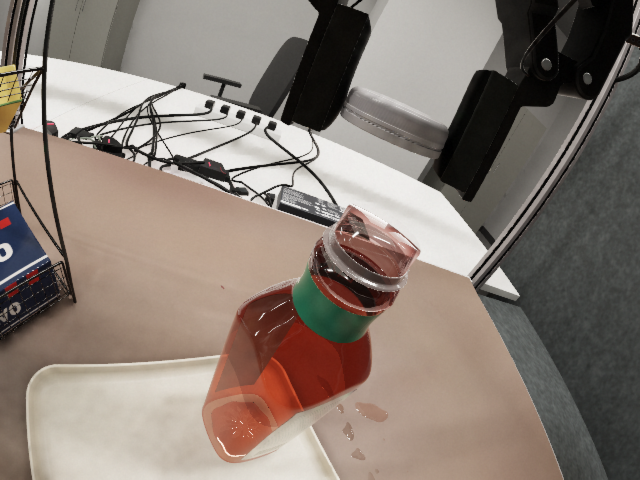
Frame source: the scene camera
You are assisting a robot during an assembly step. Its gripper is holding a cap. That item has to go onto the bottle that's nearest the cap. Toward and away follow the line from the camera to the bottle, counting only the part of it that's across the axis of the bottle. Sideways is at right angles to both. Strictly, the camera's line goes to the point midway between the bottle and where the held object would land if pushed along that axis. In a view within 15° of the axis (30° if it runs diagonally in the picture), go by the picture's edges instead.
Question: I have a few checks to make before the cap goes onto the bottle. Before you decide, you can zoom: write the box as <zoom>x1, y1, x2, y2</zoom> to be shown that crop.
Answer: <zoom>250, 60, 520, 330</zoom>
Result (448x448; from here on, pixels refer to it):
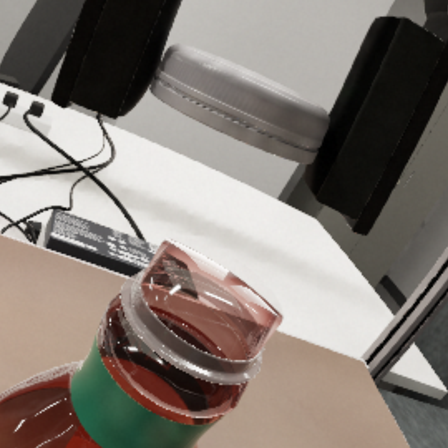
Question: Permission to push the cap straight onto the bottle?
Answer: Not yet. Tilt the cap's tail end 5.1° right, pivoting on its bottom. Shift the cap 17.2 mm right and 1.1 mm toward the camera. Then slide it straight on.
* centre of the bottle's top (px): [223, 279]
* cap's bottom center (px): [232, 122]
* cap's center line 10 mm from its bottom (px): [249, 82]
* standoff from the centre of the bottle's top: 33.5 mm
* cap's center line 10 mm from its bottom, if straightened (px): [253, 84]
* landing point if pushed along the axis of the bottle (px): [165, 240]
